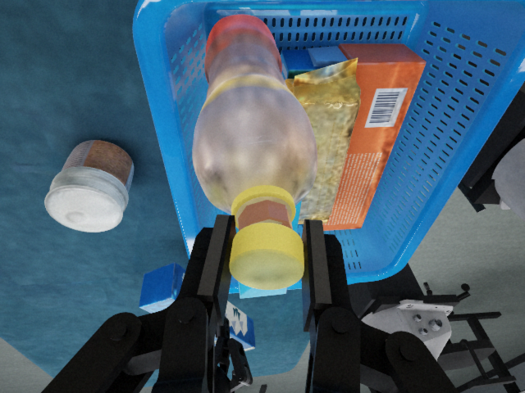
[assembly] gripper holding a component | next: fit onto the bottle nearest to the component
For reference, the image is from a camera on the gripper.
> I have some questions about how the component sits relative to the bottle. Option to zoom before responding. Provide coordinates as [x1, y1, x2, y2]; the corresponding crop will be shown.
[210, 190, 320, 300]
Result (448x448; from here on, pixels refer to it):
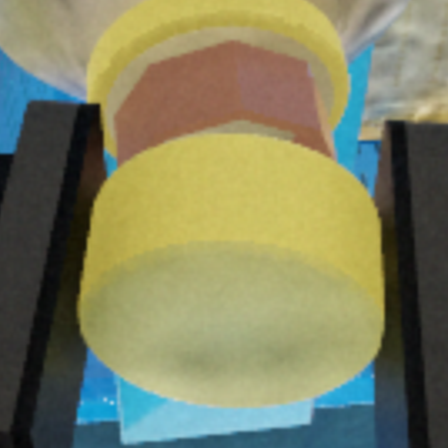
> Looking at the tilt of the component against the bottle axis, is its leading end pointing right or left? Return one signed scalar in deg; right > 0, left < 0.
8
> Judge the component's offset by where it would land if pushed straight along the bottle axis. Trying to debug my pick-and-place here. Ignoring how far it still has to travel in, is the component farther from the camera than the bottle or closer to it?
Closer
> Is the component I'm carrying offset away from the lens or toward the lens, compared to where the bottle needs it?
It's offset toward the lens.
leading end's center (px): [235, 219]
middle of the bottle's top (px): [230, 184]
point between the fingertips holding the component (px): [236, 217]
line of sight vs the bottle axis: 53 deg
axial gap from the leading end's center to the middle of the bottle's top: 6 mm
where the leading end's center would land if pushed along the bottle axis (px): [228, 170]
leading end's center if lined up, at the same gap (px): [237, 232]
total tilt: 9 deg
